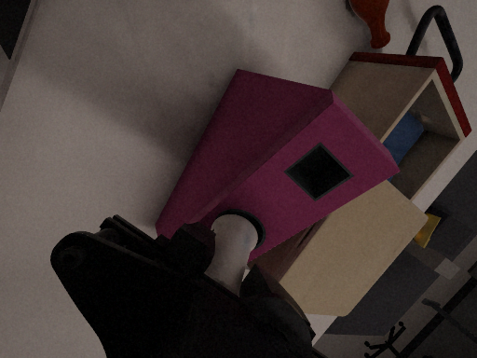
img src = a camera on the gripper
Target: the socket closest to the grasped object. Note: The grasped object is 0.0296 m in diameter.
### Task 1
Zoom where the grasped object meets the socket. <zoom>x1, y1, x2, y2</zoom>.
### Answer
<zoom>180, 190, 300, 310</zoom>
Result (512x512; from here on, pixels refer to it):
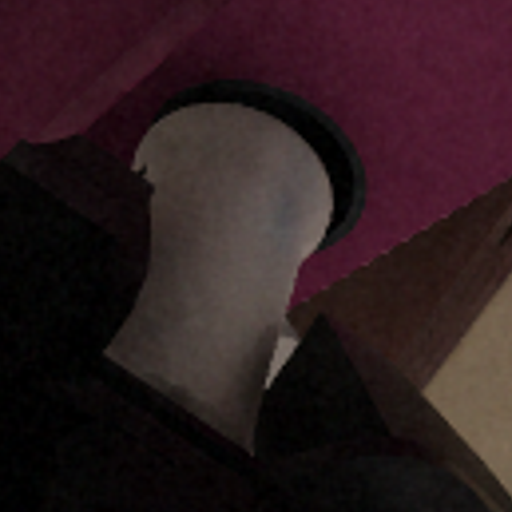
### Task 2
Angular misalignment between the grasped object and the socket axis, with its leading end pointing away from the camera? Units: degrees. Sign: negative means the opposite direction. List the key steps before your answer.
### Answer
If it were straight, the grasped object would be seen about 46° from end-on
It's seen about 40° from end-on
Its back end leans 46 - 40 = 6° towards the camera, so its leading end points away from the camera
So: 6
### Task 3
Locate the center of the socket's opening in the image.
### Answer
(253, 172)
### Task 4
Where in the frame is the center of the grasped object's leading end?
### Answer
(232, 186)
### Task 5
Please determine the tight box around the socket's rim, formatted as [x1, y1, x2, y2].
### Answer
[157, 90, 354, 248]
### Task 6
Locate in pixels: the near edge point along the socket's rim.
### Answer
(283, 100)
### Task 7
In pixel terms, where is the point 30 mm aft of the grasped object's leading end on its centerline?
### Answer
(173, 337)
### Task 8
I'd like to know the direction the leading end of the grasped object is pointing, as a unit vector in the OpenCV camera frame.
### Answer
[0.22, -0.42, 0.88]
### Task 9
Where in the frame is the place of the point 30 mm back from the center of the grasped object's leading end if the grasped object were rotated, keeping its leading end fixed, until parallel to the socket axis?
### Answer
(163, 351)
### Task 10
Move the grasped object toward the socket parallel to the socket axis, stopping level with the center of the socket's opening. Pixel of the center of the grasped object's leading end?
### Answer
(240, 167)
